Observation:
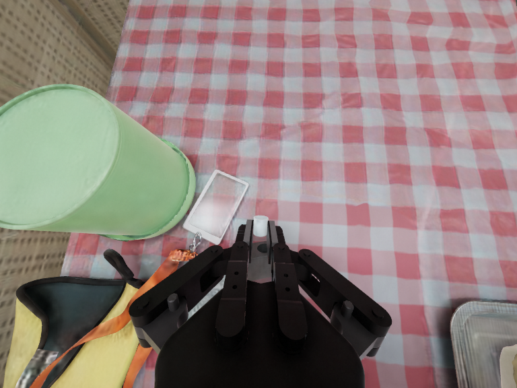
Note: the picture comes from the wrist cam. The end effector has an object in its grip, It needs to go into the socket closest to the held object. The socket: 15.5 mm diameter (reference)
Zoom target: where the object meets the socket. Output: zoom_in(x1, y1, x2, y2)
zoom_in(210, 190, 310, 290)
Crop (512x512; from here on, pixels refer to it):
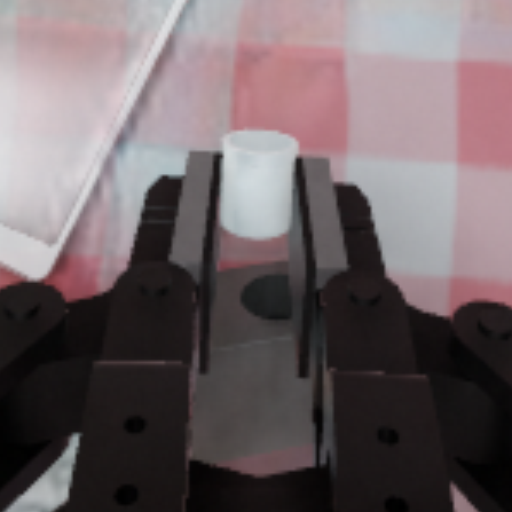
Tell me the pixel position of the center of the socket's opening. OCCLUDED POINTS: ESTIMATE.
(278, 295)
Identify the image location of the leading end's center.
(255, 225)
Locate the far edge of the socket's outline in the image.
(276, 273)
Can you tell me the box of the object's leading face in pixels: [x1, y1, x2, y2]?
[220, 211, 290, 241]
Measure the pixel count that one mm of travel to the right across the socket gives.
4.8
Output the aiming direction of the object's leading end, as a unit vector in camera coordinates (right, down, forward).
[-0.05, 0.98, 0.19]
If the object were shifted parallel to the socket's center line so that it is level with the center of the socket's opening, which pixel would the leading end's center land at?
(259, 304)
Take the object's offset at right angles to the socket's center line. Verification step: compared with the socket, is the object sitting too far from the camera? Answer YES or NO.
NO
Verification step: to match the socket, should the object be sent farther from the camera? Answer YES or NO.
YES
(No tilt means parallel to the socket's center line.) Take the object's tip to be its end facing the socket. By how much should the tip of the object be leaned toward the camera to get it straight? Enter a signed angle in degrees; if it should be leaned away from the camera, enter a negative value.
-8°
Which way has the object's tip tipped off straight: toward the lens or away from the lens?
Toward the lens, by 8°.
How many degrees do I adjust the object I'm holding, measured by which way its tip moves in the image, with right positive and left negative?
6°
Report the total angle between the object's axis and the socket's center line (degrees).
10°
